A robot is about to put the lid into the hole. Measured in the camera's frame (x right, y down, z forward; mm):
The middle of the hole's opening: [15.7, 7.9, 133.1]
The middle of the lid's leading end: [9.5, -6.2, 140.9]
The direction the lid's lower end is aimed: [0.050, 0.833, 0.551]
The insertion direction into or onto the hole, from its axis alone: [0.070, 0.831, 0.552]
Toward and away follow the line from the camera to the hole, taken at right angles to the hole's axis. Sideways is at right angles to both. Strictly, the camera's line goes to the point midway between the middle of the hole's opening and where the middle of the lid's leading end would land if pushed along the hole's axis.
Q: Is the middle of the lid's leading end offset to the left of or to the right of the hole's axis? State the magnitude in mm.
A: left, 6.6 mm

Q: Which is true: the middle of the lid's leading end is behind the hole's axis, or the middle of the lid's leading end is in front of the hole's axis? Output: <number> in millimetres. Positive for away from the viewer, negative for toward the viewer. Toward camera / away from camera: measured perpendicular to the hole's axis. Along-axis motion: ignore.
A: 13.9

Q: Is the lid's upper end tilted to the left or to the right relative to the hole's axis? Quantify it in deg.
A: right, 1 degree
